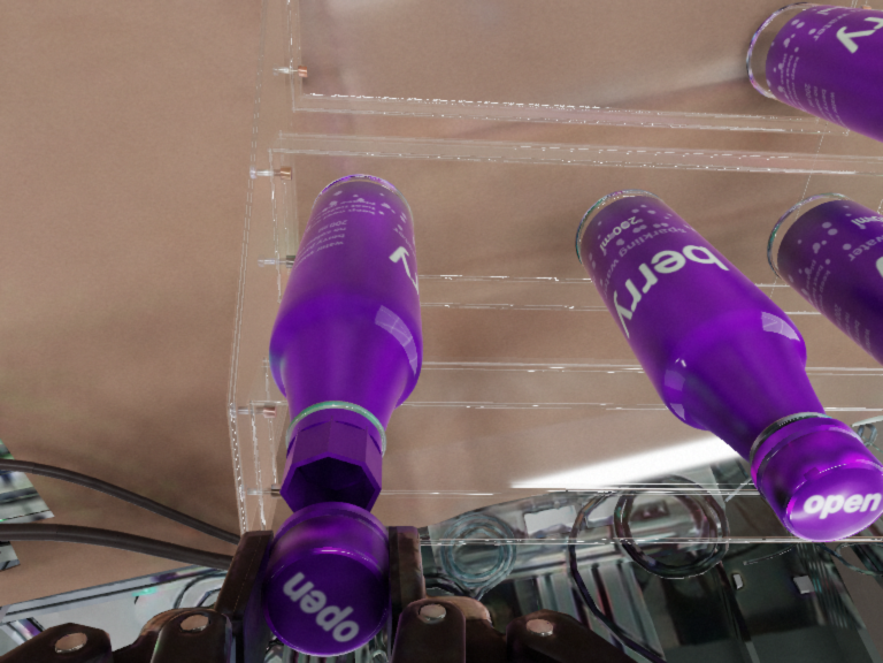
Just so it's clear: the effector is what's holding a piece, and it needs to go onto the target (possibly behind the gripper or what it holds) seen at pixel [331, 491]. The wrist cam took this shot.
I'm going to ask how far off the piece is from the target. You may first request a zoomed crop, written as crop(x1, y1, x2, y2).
crop(190, 363, 490, 663)
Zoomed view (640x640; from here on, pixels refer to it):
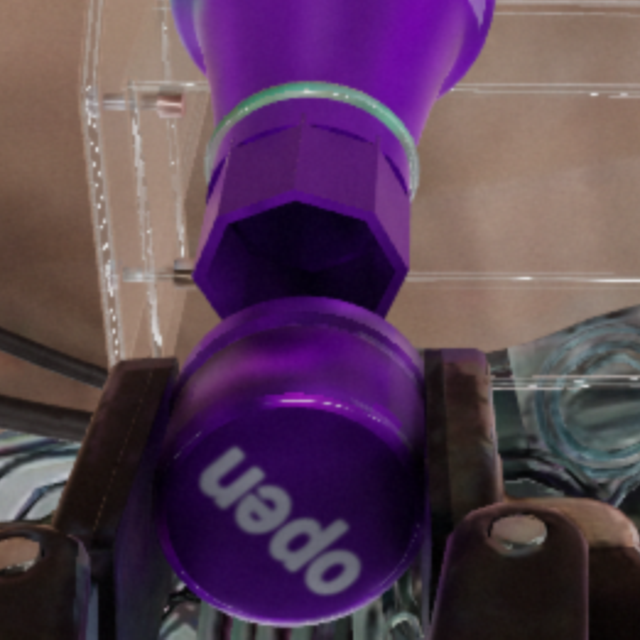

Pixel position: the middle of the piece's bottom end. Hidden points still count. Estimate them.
(304, 415)

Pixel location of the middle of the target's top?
(301, 274)

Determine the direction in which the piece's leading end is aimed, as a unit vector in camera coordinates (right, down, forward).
[-0.08, -0.25, 0.96]

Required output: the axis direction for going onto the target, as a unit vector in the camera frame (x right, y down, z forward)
[-0.06, -0.49, 0.87]

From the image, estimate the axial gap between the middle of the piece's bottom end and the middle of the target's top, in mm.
9.1

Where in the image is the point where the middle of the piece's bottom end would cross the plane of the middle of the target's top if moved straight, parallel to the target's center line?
(310, 353)

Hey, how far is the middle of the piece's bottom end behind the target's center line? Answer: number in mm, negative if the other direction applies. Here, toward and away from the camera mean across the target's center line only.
12.1

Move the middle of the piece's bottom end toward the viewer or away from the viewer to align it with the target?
Toward

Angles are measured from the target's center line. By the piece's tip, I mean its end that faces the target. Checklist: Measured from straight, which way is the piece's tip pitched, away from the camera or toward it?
The tip is pitched 15° away from the camera.
